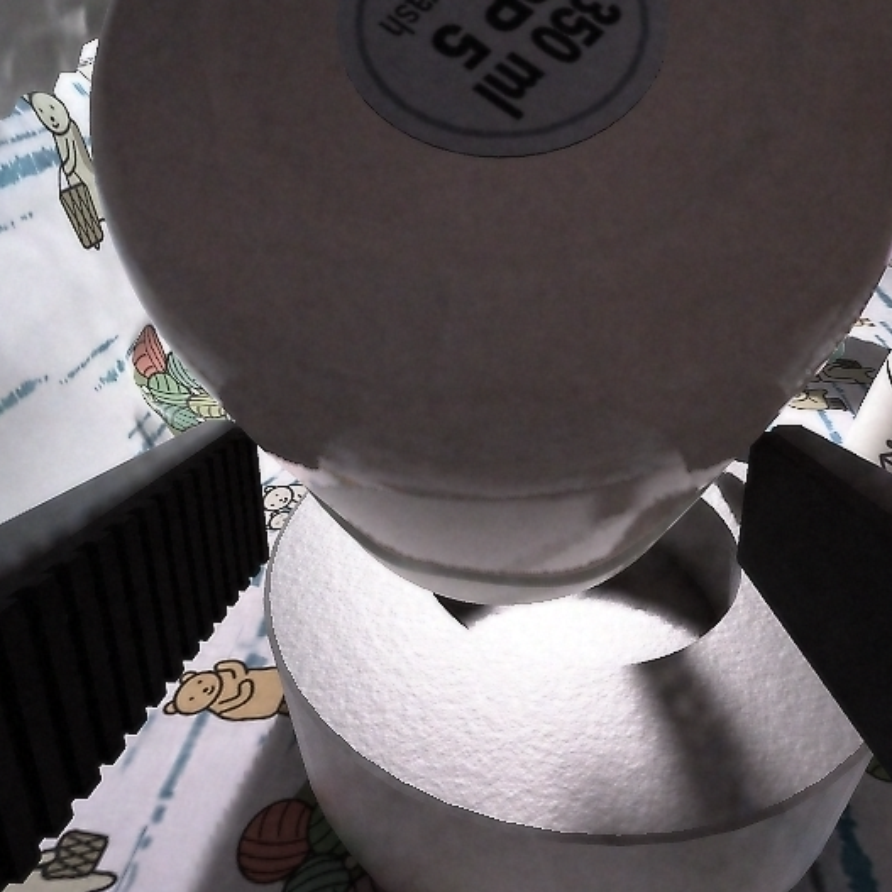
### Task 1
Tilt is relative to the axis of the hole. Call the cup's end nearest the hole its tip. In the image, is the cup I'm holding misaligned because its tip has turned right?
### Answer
No
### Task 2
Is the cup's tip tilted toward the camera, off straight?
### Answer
No.
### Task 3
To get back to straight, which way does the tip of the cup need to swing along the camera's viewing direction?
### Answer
Toward the camera
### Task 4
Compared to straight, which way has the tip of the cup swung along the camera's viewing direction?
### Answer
Away from the camera
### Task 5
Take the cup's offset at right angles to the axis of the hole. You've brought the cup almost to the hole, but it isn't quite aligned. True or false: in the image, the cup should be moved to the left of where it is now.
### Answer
False
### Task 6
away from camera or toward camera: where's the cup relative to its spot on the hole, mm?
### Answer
toward camera, 20.2 mm
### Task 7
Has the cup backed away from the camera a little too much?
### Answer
No
